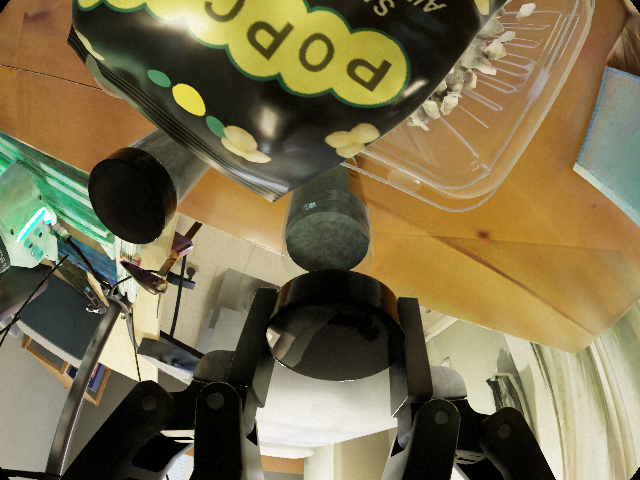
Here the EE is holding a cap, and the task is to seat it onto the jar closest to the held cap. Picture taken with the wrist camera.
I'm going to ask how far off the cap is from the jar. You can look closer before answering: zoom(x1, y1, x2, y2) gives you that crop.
zoom(180, 150, 420, 390)
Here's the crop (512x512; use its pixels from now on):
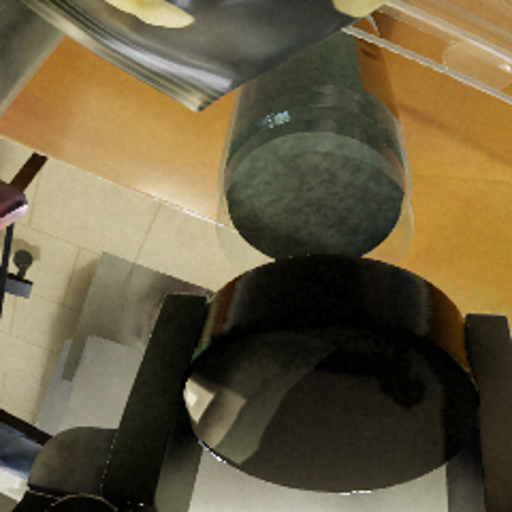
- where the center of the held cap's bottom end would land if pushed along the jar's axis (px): [328, 205]
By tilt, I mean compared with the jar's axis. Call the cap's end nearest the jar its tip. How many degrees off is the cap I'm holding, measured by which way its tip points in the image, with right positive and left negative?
4°
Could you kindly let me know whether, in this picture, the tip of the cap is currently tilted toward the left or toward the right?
The tip is tilted toward the right.
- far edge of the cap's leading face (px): [330, 435]
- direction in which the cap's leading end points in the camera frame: [0.09, -0.54, 0.84]
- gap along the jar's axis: 38.3 mm
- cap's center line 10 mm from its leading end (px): [328, 410]
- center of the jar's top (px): [314, 205]
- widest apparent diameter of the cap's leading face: 276 px
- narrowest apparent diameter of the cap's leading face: 181 px
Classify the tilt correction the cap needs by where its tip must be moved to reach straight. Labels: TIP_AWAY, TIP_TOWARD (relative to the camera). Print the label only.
TIP_TOWARD
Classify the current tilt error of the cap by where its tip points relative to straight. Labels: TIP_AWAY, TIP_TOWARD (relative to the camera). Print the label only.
TIP_AWAY
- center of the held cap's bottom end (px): [332, 360]
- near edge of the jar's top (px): [312, 131]
